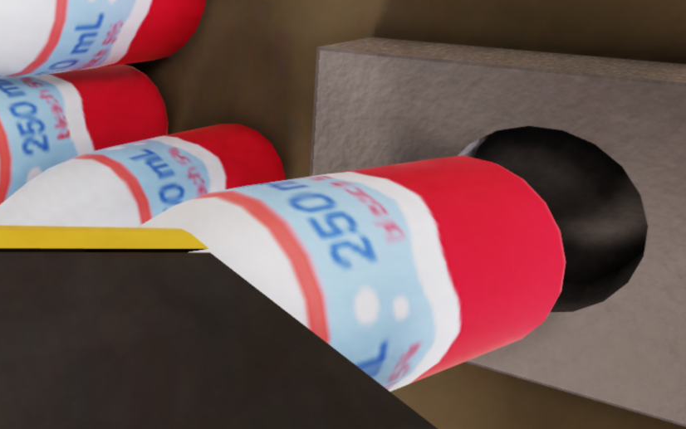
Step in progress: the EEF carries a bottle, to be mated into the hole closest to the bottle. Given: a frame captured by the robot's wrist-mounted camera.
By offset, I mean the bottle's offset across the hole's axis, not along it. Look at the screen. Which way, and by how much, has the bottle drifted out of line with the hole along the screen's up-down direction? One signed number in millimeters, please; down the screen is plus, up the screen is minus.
+6.6 mm
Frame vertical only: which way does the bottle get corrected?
Toward the top
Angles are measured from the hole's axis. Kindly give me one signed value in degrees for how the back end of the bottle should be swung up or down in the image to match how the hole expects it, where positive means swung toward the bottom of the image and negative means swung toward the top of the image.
+3.1°
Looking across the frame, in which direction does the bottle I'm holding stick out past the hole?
To the left.
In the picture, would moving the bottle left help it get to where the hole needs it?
No
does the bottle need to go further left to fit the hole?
no
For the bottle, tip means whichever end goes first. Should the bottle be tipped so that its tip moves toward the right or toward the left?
Its tip should move toward the left.
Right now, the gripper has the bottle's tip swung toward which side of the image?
Right
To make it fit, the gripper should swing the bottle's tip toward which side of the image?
Left
